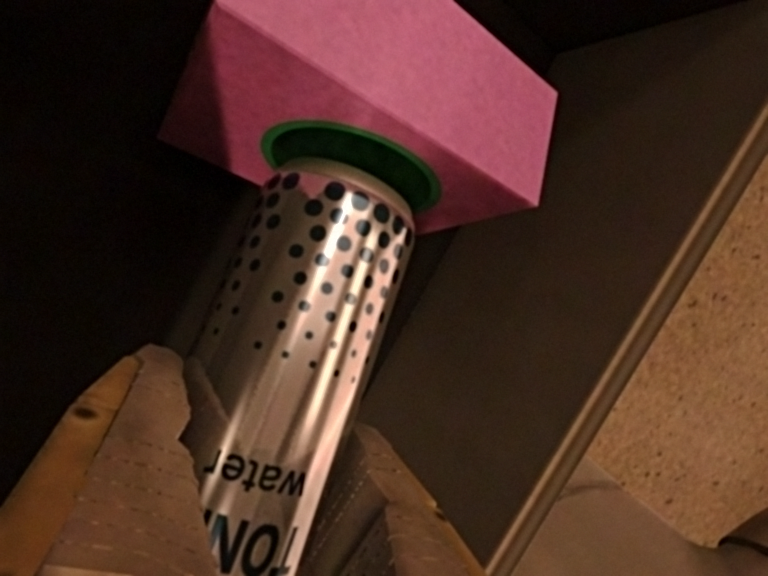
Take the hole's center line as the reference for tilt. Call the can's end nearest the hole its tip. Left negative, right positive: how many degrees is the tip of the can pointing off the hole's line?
5°

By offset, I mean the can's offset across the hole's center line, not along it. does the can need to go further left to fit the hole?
yes

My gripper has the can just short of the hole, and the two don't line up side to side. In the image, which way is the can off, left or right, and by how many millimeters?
Right, 0.6 mm
